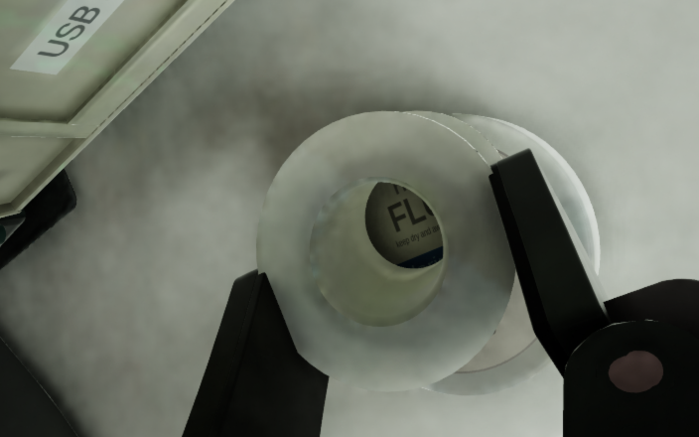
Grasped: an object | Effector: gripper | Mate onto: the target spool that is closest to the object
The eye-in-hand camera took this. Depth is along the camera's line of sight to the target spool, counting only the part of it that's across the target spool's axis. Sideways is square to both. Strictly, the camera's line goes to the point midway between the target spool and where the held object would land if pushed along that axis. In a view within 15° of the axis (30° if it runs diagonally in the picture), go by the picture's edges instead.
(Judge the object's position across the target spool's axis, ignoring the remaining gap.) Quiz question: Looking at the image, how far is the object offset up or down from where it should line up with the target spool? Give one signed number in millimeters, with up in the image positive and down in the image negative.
+10 mm
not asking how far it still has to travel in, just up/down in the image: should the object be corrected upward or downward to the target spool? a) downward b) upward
a
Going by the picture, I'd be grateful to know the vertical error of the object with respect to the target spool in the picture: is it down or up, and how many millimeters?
Up, 10 mm
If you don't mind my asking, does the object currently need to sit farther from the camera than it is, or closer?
closer
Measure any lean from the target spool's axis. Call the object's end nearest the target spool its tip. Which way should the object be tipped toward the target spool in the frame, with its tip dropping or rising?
dropping
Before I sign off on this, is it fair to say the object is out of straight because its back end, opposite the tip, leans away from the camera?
No
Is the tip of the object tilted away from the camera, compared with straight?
Yes
